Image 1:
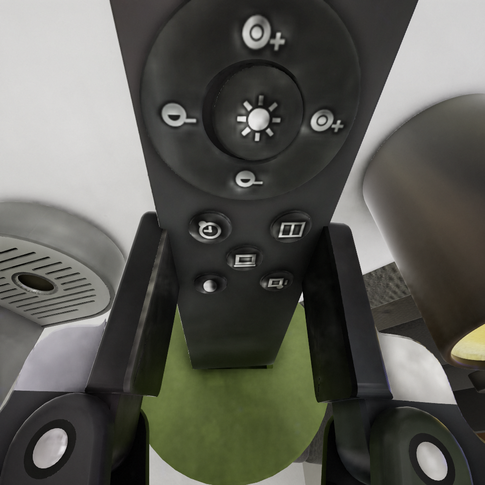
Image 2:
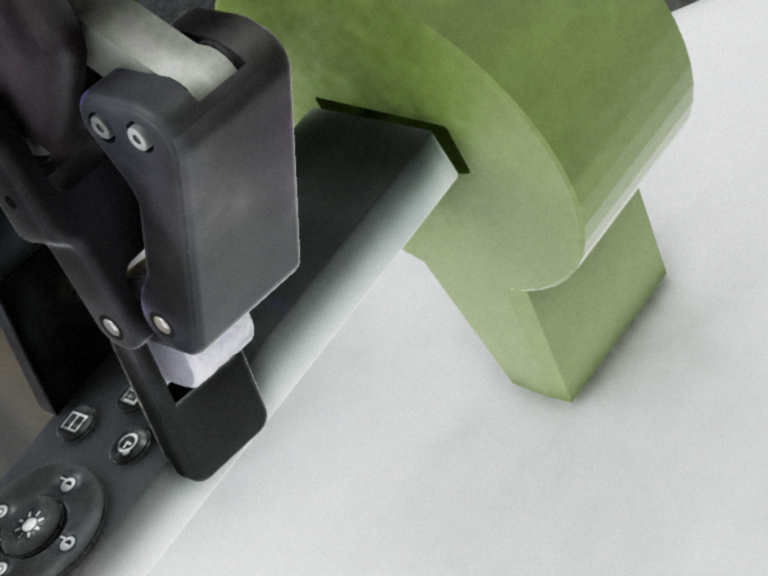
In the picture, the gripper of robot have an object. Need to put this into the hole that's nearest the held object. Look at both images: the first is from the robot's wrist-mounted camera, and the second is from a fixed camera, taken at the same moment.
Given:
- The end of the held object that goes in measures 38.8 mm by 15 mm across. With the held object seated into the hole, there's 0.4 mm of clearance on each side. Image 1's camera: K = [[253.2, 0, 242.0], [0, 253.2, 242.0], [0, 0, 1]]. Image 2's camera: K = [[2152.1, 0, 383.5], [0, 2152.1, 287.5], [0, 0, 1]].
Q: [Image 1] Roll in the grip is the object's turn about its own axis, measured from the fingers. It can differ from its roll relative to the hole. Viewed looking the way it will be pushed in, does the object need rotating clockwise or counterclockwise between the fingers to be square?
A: clockwise
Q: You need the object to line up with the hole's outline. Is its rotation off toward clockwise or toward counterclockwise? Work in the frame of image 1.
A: It's off toward counterclockwise.
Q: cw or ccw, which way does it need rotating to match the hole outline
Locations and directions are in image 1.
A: cw
